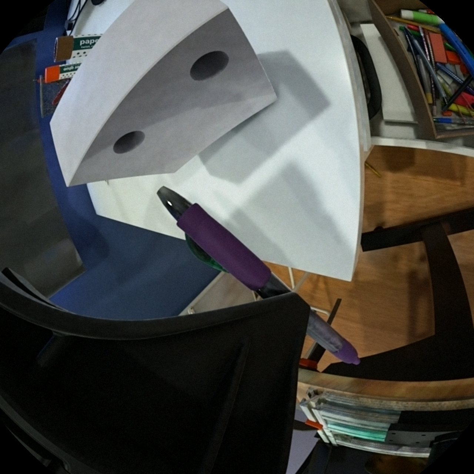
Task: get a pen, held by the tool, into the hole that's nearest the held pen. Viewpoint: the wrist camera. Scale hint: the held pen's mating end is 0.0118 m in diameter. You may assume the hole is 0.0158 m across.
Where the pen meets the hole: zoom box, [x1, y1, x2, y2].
[60, 80, 270, 290]
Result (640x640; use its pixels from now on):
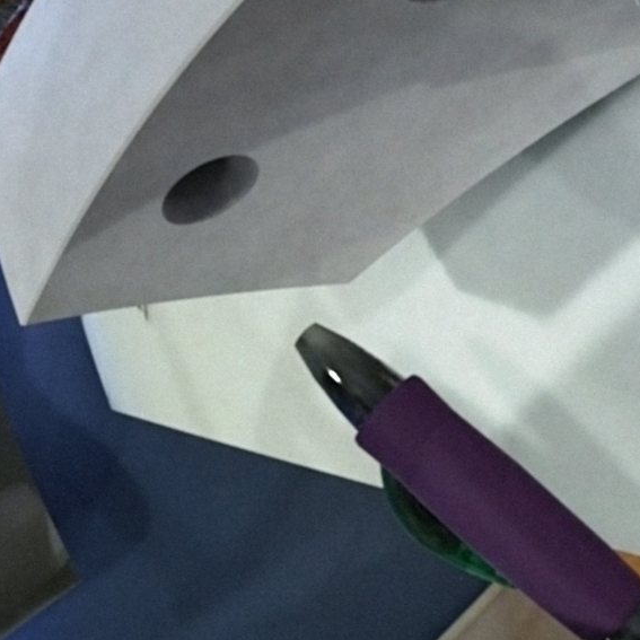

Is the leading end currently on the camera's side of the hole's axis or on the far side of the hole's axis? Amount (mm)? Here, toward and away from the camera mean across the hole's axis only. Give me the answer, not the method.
5.3 mm to the camera's side

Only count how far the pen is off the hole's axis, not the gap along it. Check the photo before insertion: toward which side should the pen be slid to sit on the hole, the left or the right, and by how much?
The left, 2.6 mm
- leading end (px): (306, 334)
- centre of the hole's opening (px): (210, 191)
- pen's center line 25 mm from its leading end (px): (448, 467)
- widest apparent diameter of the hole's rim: 108 px
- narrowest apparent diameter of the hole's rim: 52 px
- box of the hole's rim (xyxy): [161, 154, 258, 224]
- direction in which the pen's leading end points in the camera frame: [-0.73, -0.67, -0.15]
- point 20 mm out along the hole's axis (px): (264, 299)

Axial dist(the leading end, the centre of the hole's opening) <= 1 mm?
no
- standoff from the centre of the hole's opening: 29.0 mm
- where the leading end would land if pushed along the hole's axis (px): (219, 165)
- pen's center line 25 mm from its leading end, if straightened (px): (402, 504)
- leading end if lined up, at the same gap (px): (293, 354)
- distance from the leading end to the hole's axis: 5.9 mm
